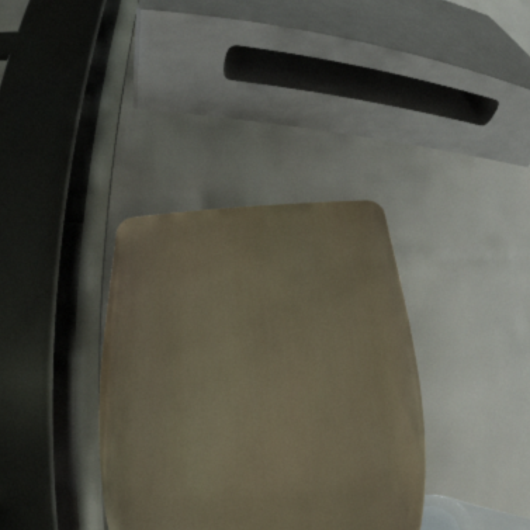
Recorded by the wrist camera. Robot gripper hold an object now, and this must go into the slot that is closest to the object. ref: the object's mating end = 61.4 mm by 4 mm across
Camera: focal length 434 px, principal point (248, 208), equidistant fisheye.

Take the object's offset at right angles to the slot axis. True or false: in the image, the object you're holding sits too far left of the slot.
True
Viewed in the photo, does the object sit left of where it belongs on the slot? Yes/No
Yes
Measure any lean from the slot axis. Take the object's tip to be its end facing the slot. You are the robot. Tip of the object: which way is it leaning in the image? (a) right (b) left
a
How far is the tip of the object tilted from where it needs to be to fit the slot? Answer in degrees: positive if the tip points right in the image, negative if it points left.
+3°
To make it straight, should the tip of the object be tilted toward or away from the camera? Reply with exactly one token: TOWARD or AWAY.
AWAY
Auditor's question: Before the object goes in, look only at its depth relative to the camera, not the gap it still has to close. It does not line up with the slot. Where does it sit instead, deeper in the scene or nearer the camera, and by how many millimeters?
Deeper in the scene, 15.3 mm
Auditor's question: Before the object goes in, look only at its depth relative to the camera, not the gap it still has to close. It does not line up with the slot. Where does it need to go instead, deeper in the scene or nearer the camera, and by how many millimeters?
Nearer the camera, 15.3 mm
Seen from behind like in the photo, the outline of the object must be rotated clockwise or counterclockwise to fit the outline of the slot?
clockwise
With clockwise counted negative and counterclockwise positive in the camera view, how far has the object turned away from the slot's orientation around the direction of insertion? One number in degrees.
+15°
